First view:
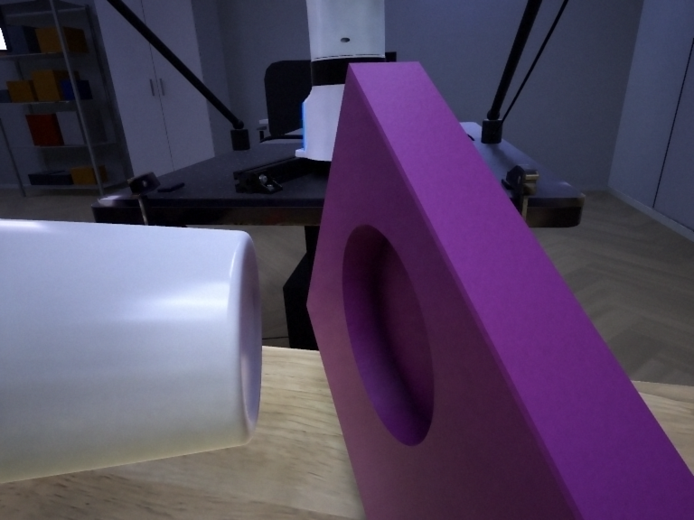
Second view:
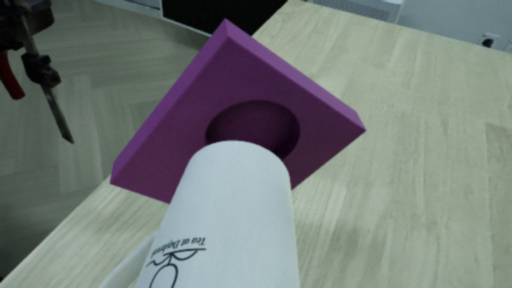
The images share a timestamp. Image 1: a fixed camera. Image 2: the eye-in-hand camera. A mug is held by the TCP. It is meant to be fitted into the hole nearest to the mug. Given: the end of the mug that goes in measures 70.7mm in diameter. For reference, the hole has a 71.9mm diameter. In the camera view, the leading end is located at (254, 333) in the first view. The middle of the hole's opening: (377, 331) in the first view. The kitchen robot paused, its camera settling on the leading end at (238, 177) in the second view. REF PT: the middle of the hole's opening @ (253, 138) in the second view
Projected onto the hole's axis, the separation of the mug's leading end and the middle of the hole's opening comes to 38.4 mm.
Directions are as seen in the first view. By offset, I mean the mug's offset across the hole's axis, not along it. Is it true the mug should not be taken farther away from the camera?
Yes
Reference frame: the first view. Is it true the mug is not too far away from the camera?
No
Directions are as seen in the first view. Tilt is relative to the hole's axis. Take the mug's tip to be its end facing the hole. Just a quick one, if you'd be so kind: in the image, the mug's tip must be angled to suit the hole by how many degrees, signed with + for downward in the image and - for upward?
-10°
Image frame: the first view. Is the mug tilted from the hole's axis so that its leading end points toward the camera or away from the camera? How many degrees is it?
toward, 10°
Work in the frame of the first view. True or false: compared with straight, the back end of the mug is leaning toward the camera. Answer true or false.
false
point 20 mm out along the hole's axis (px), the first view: (319, 345)
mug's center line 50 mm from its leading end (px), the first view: (97, 340)
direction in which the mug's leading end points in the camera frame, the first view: [0.99, -0.03, 0.10]
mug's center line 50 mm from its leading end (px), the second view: (227, 241)
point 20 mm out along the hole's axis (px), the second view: (256, 157)
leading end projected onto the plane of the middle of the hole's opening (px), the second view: (233, 138)
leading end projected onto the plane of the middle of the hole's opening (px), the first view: (361, 310)
